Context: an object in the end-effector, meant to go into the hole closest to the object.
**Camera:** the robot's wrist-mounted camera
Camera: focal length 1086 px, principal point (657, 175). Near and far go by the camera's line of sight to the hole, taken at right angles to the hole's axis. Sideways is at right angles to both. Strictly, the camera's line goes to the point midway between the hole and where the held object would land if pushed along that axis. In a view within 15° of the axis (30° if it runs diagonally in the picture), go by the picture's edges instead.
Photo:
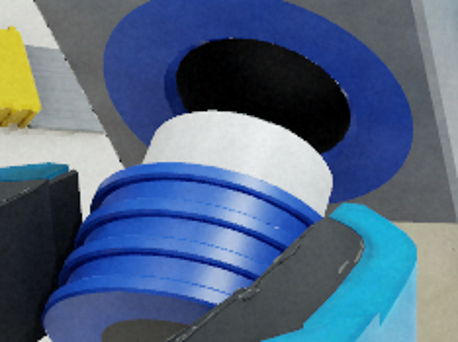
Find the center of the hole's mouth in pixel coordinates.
(261, 108)

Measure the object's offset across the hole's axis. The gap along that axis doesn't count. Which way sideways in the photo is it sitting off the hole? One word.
right

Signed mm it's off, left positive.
-0.9 mm

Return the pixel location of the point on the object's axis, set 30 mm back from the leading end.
(196, 305)

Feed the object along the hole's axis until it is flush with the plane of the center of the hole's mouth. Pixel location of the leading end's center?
(266, 109)

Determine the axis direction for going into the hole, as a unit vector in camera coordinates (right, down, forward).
[0.03, -0.74, 0.67]

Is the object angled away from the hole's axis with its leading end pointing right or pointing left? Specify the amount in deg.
Left, 2 degrees

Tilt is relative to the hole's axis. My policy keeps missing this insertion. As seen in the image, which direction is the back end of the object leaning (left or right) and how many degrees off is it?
Right, 2 degrees

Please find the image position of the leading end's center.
(245, 162)

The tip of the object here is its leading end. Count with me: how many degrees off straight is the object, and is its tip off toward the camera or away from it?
6 degrees, toward the camera.

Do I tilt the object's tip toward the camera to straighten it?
No.

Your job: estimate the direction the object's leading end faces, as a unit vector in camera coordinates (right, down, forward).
[0.06, -0.81, 0.58]

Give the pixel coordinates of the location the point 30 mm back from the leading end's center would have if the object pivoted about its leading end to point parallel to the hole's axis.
(193, 294)
